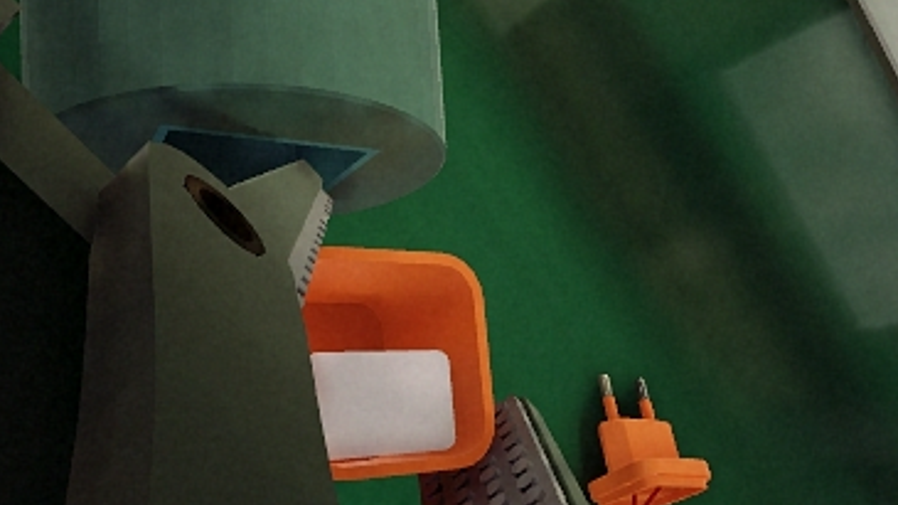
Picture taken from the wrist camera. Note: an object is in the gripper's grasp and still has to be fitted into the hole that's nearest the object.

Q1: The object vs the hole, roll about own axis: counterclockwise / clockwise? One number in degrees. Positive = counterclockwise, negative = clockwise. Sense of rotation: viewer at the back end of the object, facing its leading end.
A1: -3
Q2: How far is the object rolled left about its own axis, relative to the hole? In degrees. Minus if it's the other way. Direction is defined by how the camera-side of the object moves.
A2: -3
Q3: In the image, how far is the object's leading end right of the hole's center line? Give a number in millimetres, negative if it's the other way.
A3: 15.3
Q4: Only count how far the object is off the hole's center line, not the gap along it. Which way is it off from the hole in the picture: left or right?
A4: Right
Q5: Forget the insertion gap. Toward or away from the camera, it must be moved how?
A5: Away from the camera
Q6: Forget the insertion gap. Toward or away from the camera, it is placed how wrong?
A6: Too much toward the camera
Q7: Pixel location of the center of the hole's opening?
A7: [246, 172]
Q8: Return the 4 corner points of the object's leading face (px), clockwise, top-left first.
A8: [229, 292], [300, 244], [464, 254], [369, 296]
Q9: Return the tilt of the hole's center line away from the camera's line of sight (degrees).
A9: 72°
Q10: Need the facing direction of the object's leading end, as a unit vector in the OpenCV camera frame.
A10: [-0.08, -0.99, 0.11]
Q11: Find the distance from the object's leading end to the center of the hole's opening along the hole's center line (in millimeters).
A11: 21.9 mm
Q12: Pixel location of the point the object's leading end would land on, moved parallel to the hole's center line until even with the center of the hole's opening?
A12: [333, 144]
